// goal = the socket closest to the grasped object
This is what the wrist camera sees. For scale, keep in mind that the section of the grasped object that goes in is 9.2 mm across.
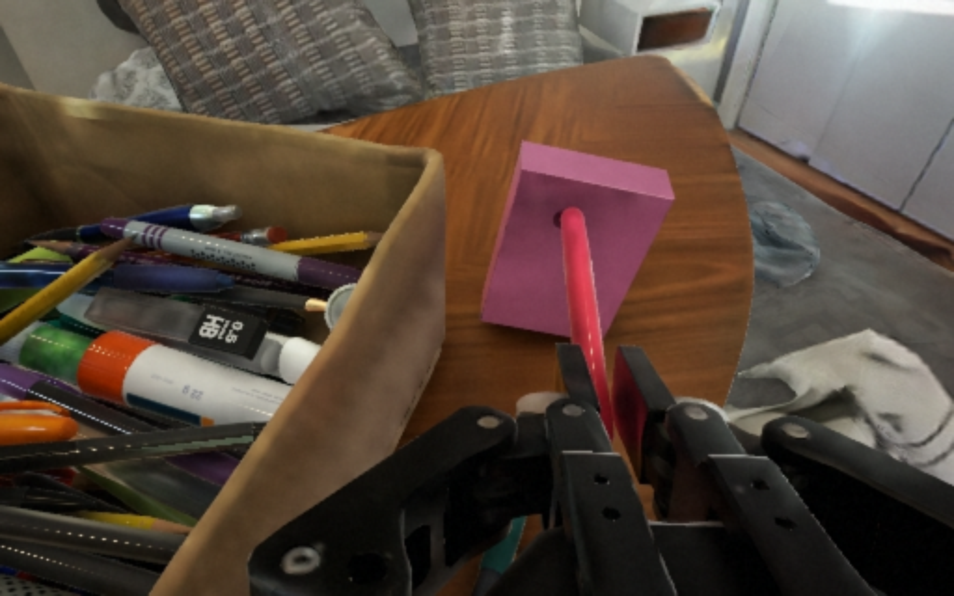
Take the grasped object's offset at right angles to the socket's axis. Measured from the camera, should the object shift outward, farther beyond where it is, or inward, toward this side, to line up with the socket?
Outward
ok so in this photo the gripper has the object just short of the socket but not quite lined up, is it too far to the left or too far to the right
too far to the right
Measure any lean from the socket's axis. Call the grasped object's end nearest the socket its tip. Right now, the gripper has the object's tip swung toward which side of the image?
Left
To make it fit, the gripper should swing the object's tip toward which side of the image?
Right
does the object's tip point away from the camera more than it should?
no
